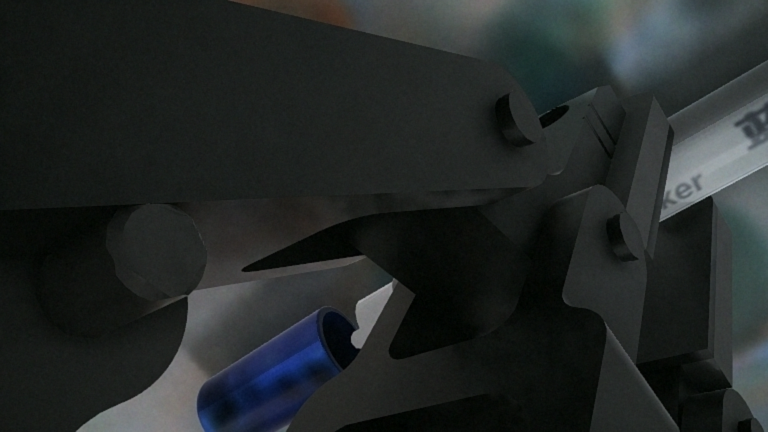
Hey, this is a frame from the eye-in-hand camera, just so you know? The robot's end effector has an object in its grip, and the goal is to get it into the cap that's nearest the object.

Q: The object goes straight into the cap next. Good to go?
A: Not yet. Shift the object 0.06 cm closer to the camera. Then slide it straight in.
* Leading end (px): (352, 343)
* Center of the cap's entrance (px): (346, 344)
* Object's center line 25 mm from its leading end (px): (467, 279)
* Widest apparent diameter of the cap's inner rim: 75 px
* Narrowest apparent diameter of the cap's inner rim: 33 px
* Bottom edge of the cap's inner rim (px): (364, 377)
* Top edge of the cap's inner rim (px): (327, 311)
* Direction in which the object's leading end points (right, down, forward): [-0.81, 0.50, 0.31]
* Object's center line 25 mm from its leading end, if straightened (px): (466, 278)
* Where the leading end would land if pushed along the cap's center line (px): (348, 346)
